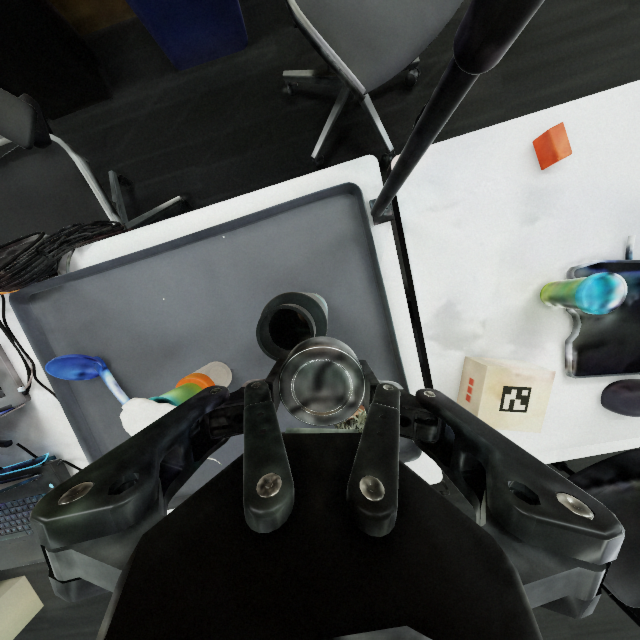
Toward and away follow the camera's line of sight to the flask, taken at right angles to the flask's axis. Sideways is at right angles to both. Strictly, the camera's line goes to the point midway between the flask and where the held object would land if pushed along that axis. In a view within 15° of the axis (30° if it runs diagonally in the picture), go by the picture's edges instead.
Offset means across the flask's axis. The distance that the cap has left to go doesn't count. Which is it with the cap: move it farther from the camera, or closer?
Move it closer to the camera, 10.8 mm.
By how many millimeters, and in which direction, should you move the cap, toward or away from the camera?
10.8 mm toward the camera
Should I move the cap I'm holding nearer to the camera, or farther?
I should move it nearer.
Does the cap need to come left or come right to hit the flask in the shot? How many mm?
Left, 38.7 mm
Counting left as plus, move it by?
38.7 mm
